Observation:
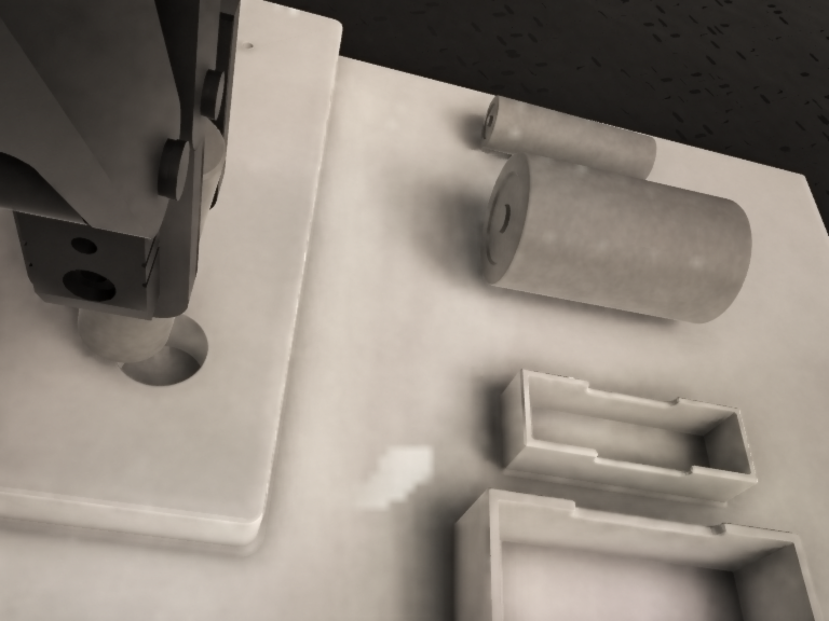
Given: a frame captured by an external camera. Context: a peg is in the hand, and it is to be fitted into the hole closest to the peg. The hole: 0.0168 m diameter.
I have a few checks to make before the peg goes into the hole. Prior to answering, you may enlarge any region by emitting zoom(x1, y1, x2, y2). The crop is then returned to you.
zoom(0, 160, 270, 430)
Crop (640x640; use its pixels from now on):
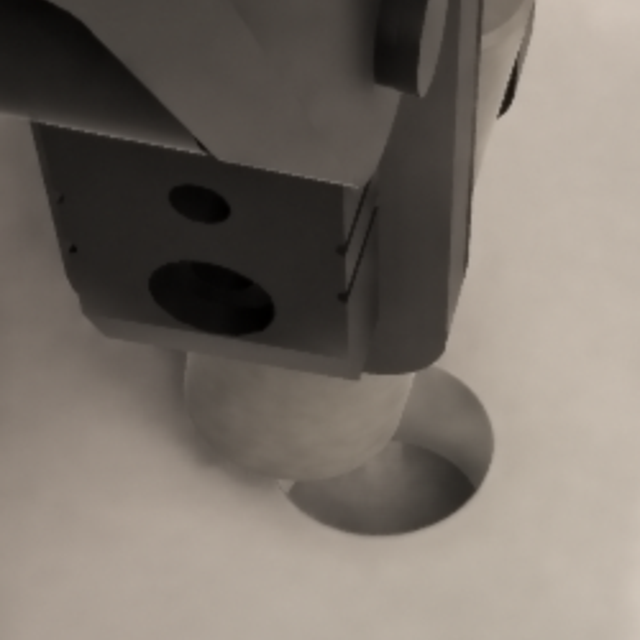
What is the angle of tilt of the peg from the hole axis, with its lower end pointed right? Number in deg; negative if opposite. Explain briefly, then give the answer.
Lower end at (295, 394)
10 mm back along its center line: (311, 324)
If it were straight, that would be at (290, 321)
The difference has a component of 21.4 px right
At about 14.43 px/mm, that's 21.4 / 14.43 = 1.5 mm
Its back end leans asin(1.5 / 10) = 9° that way, so its lower end points left
Answer: -9
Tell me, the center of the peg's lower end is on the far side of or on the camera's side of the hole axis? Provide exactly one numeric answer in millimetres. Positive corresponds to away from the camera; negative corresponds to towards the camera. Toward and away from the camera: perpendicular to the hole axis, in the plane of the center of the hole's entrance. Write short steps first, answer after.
Lower end at (295, 394), hole at (383, 441)
Gap along the axis ≈ 2.1 mm
Pushed straight in, it lands at (296, 409)
Its miss has a component of 35.9 px away from the camera
Scale that way ≈ 10.58 px/mm
Offset = 35.9 / 10.58 = 3.4 mm
Answer: 3.4
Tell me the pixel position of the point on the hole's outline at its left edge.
(268, 446)
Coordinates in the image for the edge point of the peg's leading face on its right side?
(402, 398)
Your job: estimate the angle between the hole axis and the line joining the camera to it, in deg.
32°
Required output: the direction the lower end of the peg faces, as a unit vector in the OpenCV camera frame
[-0.41, 0.54, 0.74]
